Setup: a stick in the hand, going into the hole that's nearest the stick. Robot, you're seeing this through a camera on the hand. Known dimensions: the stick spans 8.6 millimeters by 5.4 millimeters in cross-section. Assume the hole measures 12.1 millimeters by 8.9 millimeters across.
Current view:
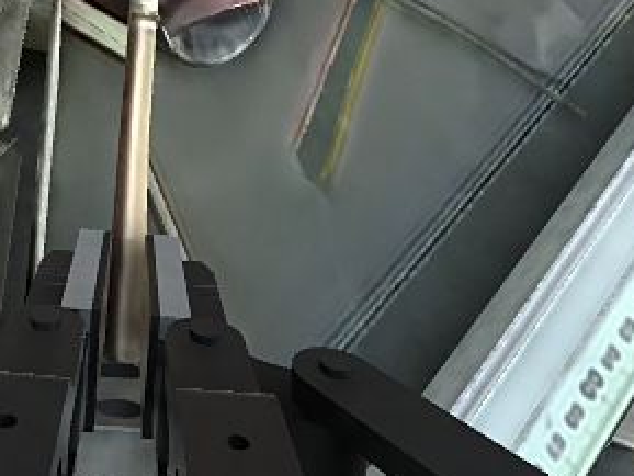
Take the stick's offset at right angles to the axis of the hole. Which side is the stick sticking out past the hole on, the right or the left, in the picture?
right

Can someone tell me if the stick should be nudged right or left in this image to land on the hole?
It should be nudged left.

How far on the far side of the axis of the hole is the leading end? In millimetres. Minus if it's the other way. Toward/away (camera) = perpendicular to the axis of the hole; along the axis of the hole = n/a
-1.8

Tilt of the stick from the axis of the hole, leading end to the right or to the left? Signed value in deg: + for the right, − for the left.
0

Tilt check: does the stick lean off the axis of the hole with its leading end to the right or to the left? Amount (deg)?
0 degrees

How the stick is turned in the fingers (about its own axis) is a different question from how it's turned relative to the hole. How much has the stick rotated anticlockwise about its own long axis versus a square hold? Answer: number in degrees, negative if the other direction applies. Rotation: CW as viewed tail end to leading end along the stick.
+7

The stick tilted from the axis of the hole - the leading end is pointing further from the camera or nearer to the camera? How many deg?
Nearer, 4 degrees

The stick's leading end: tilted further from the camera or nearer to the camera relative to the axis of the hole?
Nearer
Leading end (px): (122, 360)
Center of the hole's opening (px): (113, 370)
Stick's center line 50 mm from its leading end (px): (137, 123)
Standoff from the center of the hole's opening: 2.7 mm
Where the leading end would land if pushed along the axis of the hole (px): (121, 374)
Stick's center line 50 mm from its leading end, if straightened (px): (137, 122)
